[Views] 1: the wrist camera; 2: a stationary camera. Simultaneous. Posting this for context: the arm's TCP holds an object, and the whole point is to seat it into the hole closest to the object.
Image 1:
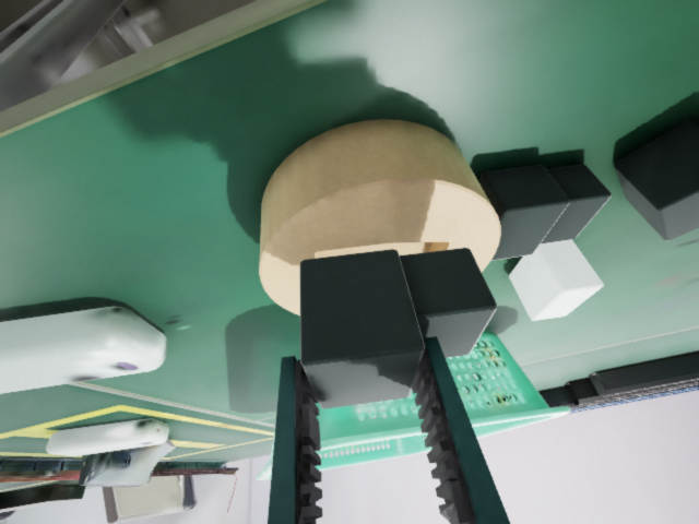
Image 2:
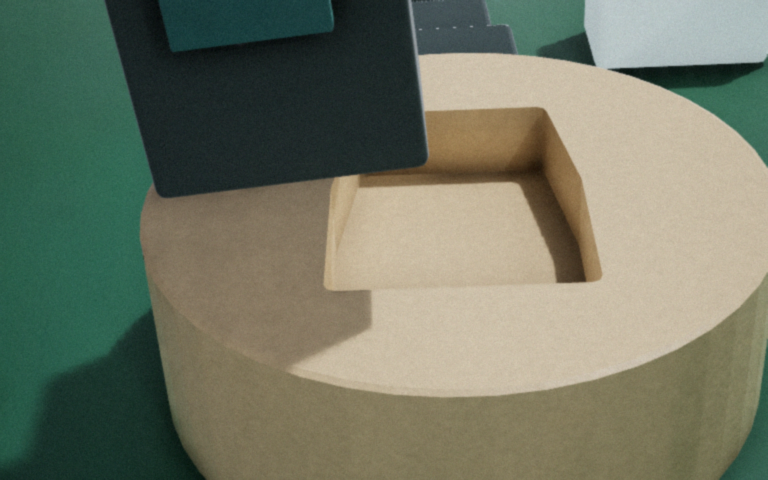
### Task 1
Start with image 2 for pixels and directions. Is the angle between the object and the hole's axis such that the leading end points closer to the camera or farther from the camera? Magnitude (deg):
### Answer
Farther, 1 degree
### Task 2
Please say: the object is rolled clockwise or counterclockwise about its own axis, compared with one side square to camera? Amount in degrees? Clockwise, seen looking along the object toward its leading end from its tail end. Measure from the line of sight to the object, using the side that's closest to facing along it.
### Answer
Clockwise, 7 degrees
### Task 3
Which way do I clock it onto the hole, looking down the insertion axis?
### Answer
Clockwise
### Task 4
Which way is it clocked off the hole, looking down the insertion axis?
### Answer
Counterclockwise
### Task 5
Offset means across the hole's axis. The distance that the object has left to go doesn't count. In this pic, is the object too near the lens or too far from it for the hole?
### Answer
Too near
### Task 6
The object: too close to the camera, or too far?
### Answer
Too close
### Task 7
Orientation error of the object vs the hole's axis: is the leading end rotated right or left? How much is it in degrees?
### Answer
Right, 5 degrees
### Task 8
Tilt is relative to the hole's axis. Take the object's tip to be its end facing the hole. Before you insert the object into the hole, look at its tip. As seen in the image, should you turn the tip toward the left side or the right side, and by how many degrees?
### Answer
The left side, 5 degrees
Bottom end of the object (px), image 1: [384, 285]
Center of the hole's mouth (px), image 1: [380, 272]
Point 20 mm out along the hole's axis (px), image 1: [388, 306]
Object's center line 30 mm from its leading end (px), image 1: [400, 356]
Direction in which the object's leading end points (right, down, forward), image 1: [-0.11, -0.76, 0.64]
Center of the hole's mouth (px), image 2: [456, 189]
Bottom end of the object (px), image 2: [297, 95]
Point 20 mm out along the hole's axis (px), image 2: [454, 99]
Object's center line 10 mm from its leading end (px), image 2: [288, 47]
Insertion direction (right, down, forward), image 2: [0.05, 0.83, 0.55]
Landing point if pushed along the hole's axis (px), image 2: [307, 209]
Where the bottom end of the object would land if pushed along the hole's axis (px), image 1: [373, 239]
